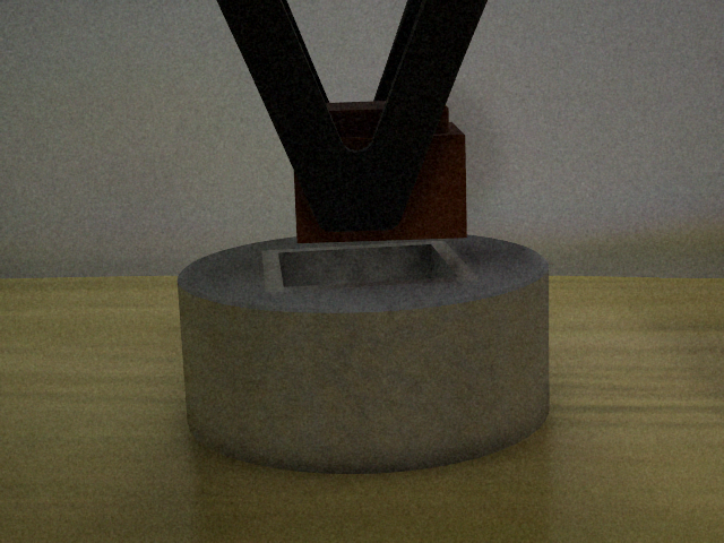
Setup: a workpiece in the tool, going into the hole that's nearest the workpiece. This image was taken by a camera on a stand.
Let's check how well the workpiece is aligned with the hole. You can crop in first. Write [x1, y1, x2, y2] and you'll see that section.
[110, 0, 550, 440]
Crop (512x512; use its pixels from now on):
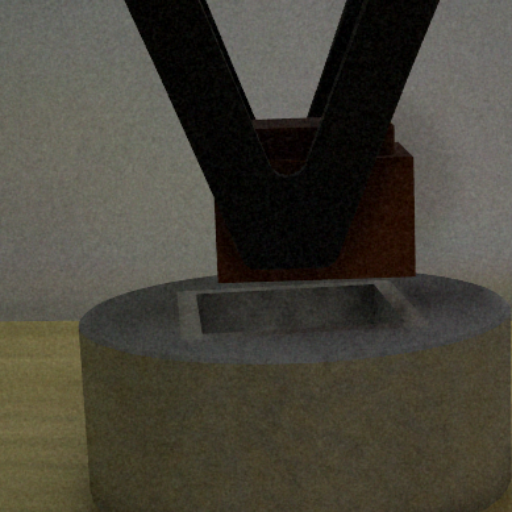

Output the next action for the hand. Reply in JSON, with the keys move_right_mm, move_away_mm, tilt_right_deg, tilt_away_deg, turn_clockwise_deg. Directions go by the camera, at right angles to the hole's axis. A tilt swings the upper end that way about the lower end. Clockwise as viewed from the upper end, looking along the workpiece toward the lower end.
{"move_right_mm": -3.8, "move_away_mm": -2.2, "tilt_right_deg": 0, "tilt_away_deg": -1, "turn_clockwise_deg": -6}

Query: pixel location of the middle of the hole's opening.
(294, 307)

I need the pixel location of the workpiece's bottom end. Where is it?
(315, 264)

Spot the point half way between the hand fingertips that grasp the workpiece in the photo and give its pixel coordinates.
(287, 252)

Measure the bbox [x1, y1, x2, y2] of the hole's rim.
[195, 284, 405, 334]

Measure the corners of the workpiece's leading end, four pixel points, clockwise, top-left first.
(226, 252), (400, 247), (416, 276), (217, 283)

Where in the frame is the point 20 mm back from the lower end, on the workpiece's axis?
(311, 147)

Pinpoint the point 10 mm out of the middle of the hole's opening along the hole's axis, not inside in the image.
(292, 249)

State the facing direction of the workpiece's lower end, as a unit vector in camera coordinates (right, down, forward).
[0.03, 0.98, 0.20]

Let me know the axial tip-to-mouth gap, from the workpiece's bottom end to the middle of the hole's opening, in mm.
7.0 mm

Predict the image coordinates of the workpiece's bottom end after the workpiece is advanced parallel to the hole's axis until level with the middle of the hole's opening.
(316, 303)
